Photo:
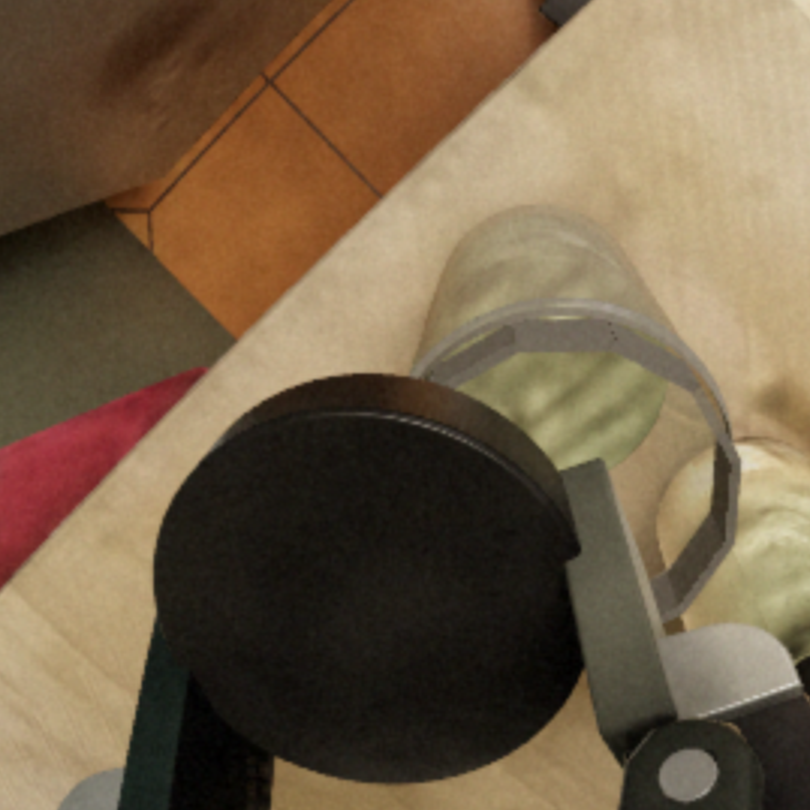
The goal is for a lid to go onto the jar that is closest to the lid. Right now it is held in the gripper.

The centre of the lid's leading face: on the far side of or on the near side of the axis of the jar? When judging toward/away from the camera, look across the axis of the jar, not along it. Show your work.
Leading end at [380, 568], jar at [565, 510]
Gap along the axis ≈ 2.4 mm
Pushed straight on, it lands at [383, 558]
Its miss has a component of 60.9 px to the far side
Scale that way ≈ 7.09 px/mm
Offset = 60.9 / 7.09 = 8.6 mm
Answer: Far side
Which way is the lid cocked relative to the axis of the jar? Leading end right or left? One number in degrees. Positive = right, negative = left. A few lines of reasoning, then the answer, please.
Leading end at [380, 568]
10 mm back along its center line: [368, 610]
If it were straight, that would be at [369, 612]
The difference has a component of 1.1 px left
At about 8.82 px/mm, that's 1.1 / 8.82 = 0.1 mm
Its rear end leans asin(0.1 / 10) = 1° that way, so its leading end points right
Answer: 1
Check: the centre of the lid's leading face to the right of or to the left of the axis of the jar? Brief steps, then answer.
Leading end at [380, 568], jar at [565, 510]
Gap along the axis ≈ 2.4 mm
Pushed straight on, it lands at [383, 558]
Its miss has a component of 178.8 px left
Scale that way ≈ 8.18 px/mm
Offset = 178.8 / 8.18 = 21.9 mm
Answer: Left
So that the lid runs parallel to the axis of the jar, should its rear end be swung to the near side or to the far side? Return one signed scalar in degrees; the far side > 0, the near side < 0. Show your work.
If it were straight, the lid would be seen about 32° from end-on
It's seen about 30° from end-on
Its rear end leans 32 - 30 = 2° to the near side, so its leading end points to the far side
Answer: 2
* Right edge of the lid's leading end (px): [587, 584]
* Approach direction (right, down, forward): [0.03, -0.22, 0.97]
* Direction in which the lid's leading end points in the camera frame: [0.04, -0.20, 0.98]
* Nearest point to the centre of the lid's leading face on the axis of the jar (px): [566, 520]
